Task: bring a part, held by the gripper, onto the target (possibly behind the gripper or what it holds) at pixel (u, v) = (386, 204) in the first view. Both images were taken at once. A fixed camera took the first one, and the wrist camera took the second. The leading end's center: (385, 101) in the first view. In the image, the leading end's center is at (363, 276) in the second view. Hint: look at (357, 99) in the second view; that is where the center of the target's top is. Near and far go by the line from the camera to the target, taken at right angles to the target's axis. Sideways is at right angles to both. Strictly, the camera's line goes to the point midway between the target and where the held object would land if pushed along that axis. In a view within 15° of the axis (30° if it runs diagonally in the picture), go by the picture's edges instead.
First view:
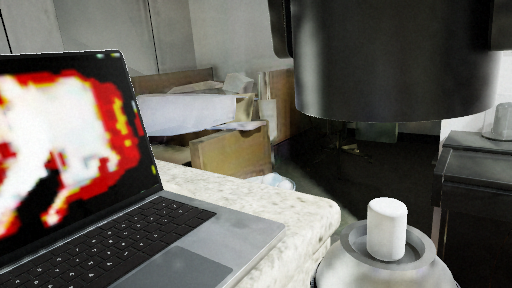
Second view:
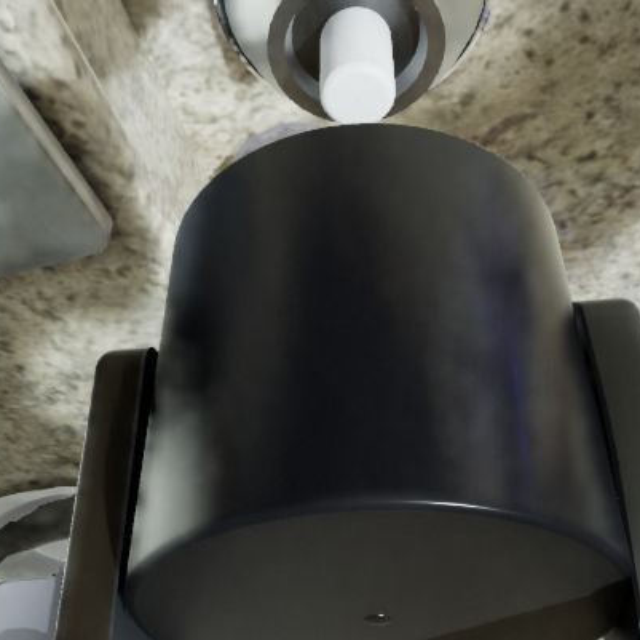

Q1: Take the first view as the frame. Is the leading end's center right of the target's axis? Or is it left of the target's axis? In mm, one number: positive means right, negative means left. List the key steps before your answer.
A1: Leading end at (385, 101), target at (386, 204)
Gap along the axis ≈ 34.4 mm
Pushed straight on, it lands at (381, 208)
Its miss has a component of 5.6 px left
Scale that way ≈ 3.36 px/mm
Offset = 5.6 / 3.36 = 1.7 mm
Answer: -1.7
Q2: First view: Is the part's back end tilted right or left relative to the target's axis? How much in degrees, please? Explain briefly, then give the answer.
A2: Leading end at (385, 101)
20 mm back along its center line: (387, 27)
If it were straight, that would be at (387, 27)
The difference has a component of 0.6 px left
At about 4.02 px/mm, that's 0.6 / 4.02 = 0.1 mm
Its back end leans asin(0.1 / 20) = 0° that way
Answer: 0°
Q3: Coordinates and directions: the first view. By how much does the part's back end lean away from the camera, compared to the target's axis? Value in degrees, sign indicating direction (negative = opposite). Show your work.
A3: If it were straight, the part would be seen about 80° from end-on
It's seen about 79° from end-on
Its back end leans 80 - 79 = 1° toward the camera, so its leading end points away from the camera
Answer: -1
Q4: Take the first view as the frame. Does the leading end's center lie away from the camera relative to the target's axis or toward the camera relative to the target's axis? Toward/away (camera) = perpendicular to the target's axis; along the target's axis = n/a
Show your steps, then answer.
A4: The first view: leading end at (385, 101), target at (386, 204)
The second view: leading end at (363, 276), target at (357, 99)
Let g be the gap along the axis, d the offset away from the first view's camera, and s the offset to the right in the first view
s ≈ -1.7 mm
In the first view it looks 29.2 mm out along the axis: 0.89 g + 0.45 d = 29.2
In the second view it looks 22.9 mm out along the axis: 0.58 g - 0.72 d - 0.38 s = 22.9
Solving: g = 34.4 mm, d = -3.2 mm
Answer: Toward
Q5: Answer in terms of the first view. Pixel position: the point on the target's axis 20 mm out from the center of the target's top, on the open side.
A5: (389, 145)
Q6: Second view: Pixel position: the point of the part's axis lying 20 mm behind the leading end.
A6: (367, 399)
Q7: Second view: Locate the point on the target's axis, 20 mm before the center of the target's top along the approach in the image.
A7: (359, 184)
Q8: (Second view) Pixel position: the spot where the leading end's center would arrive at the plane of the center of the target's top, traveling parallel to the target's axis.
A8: (358, 119)
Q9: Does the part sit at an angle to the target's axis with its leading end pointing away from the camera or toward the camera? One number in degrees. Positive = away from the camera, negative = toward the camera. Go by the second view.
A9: -1
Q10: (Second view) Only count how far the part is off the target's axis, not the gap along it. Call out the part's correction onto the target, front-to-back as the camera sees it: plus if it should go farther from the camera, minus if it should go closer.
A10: -3.8 mm
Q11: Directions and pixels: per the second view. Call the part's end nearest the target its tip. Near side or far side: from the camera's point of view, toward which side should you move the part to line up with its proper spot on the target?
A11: Near side
